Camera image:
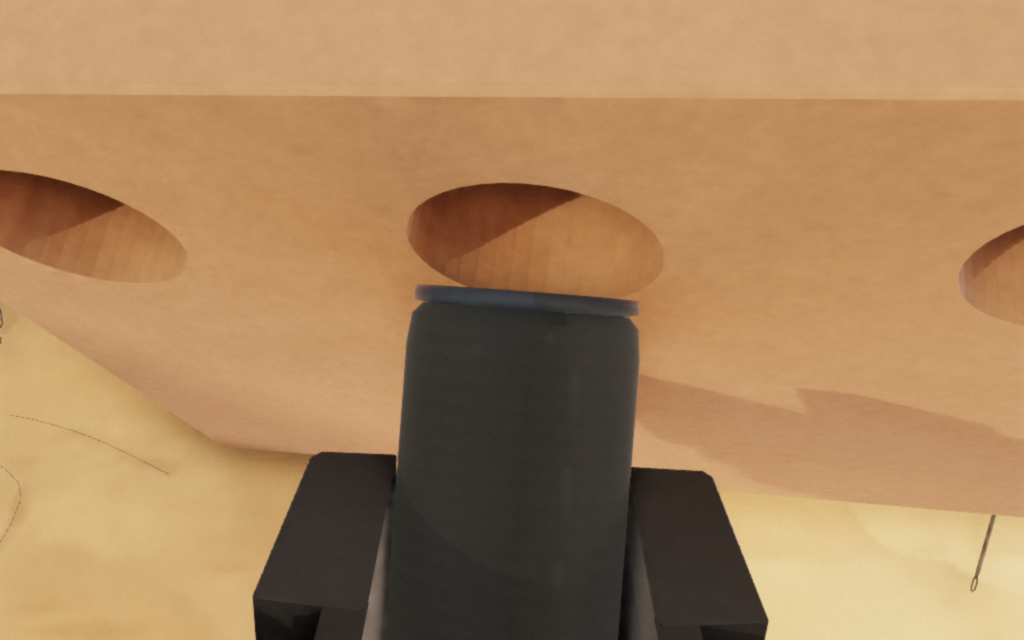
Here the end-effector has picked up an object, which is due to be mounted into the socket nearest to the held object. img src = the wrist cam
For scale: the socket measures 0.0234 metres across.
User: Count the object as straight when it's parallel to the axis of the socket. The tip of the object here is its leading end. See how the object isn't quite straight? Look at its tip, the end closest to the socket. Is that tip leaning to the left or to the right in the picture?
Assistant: Left
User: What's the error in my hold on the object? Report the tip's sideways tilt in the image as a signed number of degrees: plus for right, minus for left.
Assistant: -4°
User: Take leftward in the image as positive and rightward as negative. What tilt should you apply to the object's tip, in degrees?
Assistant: -4°
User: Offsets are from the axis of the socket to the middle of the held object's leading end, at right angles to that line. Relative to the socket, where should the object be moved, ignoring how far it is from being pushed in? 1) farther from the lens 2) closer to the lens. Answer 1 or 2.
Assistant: 1
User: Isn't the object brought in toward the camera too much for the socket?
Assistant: Yes
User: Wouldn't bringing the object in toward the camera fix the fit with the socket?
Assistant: No
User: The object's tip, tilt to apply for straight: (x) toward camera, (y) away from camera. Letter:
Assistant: y
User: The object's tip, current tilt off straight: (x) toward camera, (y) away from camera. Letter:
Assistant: x
